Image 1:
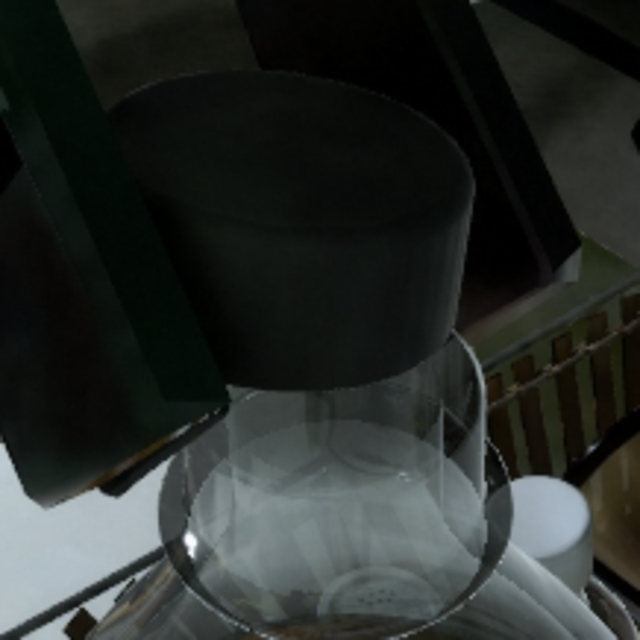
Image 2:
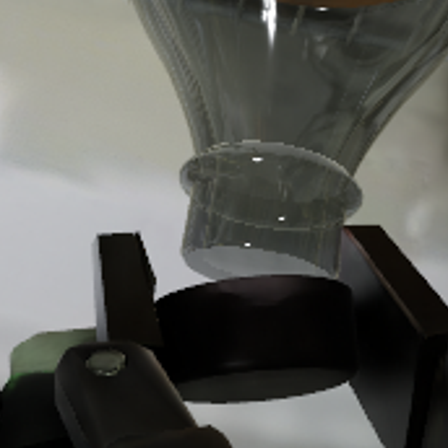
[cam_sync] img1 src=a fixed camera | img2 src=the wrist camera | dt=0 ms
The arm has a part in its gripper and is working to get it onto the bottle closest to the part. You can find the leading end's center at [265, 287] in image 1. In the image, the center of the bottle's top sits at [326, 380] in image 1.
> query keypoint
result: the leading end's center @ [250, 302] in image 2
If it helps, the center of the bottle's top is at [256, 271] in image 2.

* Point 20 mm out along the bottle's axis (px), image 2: [232, 398]
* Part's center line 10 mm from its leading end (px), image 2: [255, 368]
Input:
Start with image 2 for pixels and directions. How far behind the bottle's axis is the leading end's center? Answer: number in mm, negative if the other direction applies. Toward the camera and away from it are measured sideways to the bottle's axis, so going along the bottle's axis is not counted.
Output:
-5.8
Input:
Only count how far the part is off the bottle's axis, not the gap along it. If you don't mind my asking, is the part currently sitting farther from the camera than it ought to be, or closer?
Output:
closer
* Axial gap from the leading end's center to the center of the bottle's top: 6.5 mm
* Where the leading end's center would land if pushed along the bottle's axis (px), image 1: [271, 349]
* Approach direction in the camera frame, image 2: [0.23, -0.89, 0.38]
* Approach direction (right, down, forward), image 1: [0.08, 0.83, 0.56]
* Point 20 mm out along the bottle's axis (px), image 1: [311, 180]
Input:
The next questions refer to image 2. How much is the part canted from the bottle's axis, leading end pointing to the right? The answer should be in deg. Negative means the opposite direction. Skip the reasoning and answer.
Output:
-15
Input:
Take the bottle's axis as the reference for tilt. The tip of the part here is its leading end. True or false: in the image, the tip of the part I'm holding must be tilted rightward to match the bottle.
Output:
True
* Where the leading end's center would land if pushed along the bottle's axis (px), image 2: [257, 260]
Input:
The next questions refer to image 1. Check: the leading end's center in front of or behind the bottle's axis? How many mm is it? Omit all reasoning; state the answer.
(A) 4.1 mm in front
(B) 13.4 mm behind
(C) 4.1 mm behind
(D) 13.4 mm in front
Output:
C
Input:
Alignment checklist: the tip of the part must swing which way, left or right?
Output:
right
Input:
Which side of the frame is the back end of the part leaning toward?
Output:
Right
